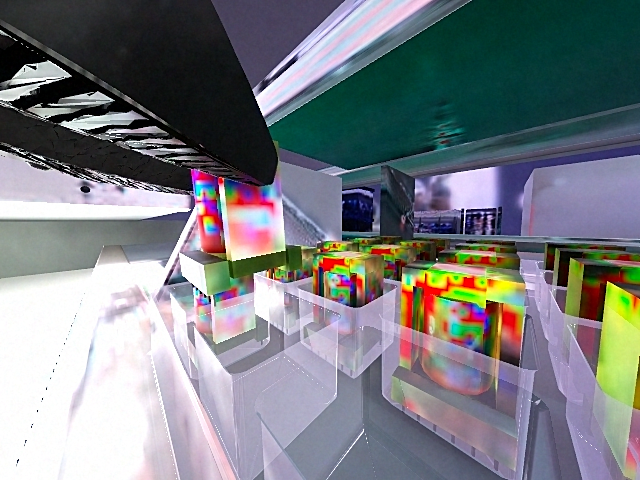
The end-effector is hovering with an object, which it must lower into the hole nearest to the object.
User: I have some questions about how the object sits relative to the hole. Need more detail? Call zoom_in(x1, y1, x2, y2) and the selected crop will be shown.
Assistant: zoom_in(70, 140, 370, 440)
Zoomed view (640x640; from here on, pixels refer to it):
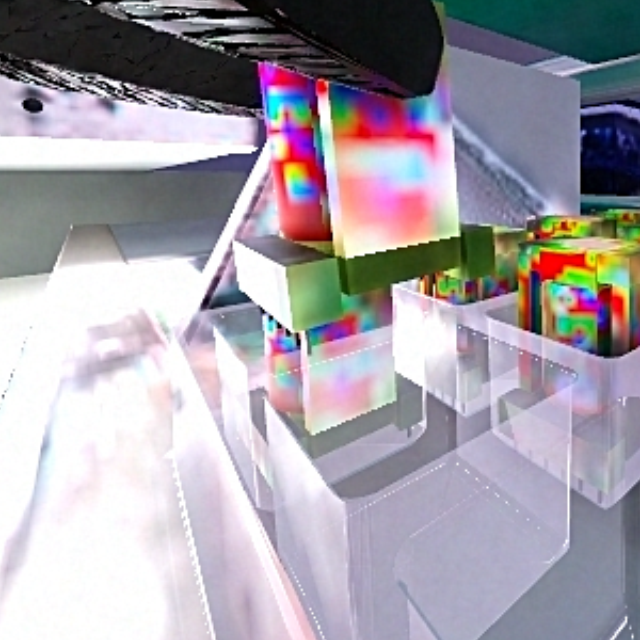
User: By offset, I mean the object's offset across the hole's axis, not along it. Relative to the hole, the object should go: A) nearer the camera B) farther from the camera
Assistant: A
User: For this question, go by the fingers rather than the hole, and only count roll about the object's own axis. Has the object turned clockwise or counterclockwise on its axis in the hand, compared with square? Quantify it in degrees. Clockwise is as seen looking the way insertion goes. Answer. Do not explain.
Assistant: clockwise, 1°
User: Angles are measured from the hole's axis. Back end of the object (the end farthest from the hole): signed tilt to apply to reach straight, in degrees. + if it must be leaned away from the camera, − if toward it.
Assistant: 2°
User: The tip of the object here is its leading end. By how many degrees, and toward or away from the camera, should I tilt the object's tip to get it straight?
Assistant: 2 degrees, toward the camera.
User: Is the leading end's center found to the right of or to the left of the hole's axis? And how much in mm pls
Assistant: left, 7.6 mm
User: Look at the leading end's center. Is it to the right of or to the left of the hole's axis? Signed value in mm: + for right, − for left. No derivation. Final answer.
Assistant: -7.6
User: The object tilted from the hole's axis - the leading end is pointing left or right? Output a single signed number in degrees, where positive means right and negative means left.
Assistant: 3
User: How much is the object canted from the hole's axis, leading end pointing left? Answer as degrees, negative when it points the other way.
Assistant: -3
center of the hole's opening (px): (419, 377)
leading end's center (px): (372, 306)
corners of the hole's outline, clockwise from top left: (253, 379), (451, 321), (585, 375), (346, 508)
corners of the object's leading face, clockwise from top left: (259, 314), (411, 275), (479, 298), (306, 356)
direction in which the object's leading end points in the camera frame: [0.04, 0.99, 0.13]
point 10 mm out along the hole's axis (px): (417, 320)
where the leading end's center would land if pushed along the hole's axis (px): (374, 358)
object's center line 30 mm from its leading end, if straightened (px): (365, 146)
